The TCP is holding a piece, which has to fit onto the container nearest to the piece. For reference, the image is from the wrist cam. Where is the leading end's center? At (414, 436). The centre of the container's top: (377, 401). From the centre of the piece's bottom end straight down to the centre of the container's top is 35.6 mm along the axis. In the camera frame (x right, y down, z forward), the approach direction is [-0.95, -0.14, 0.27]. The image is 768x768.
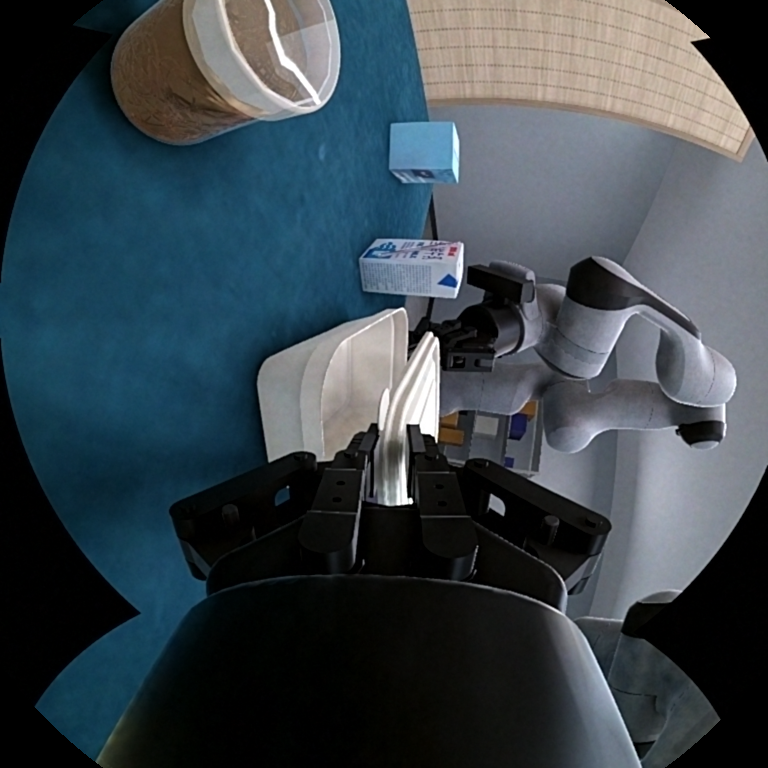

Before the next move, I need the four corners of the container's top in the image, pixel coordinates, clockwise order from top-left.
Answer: (316, 354), (409, 302), (402, 421), (331, 543)
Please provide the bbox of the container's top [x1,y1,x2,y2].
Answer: [316, 302, 409, 543]
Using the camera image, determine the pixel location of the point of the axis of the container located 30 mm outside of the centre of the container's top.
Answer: (413, 407)
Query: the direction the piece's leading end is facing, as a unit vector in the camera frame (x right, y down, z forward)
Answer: [-0.96, -0.06, 0.26]
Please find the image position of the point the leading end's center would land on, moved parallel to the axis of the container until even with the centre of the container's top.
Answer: (368, 428)
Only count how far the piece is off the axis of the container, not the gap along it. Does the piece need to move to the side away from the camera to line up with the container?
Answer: Yes
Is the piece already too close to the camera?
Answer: Yes
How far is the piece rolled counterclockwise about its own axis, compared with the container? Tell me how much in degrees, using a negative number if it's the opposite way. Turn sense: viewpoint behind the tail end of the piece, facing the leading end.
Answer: 0
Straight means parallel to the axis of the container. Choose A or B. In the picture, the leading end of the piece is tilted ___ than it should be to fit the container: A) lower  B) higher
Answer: A
